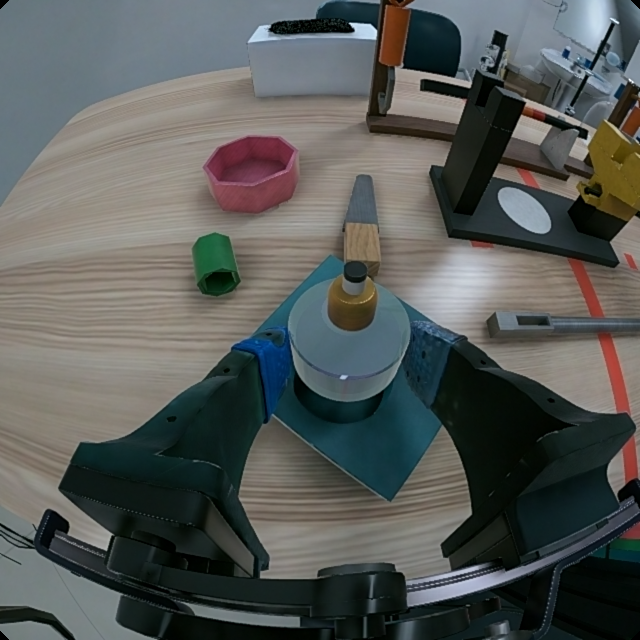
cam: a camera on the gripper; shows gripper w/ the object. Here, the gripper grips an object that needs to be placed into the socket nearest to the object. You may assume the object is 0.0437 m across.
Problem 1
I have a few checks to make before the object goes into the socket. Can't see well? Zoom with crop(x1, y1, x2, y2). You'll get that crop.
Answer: crop(210, 250, 440, 480)
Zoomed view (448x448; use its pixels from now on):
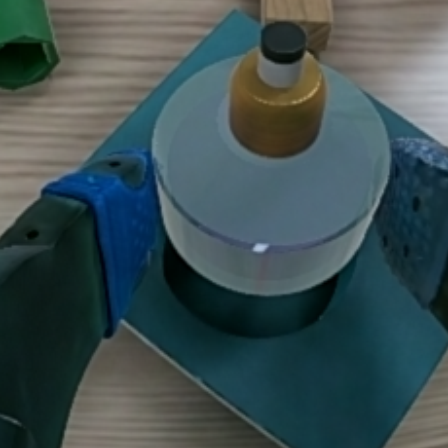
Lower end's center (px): (265,199)
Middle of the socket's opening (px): (258,237)
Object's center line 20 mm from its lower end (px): (272,144)
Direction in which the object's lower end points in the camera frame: [0.01, 0.58, 0.81]
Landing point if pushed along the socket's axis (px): (261,214)
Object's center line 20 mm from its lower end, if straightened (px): (276,160)
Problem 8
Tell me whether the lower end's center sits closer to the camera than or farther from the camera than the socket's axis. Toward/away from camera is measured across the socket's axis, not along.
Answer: Farther
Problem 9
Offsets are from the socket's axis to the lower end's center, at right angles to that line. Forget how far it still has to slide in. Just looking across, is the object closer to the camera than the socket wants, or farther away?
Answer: farther away
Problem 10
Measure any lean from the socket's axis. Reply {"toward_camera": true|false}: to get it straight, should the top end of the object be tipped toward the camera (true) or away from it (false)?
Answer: {"toward_camera": true}
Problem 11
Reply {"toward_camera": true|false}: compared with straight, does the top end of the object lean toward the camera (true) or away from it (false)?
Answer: {"toward_camera": false}
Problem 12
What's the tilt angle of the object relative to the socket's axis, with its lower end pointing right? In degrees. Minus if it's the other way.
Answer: 4
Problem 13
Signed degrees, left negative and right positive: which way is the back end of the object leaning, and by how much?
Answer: -4°
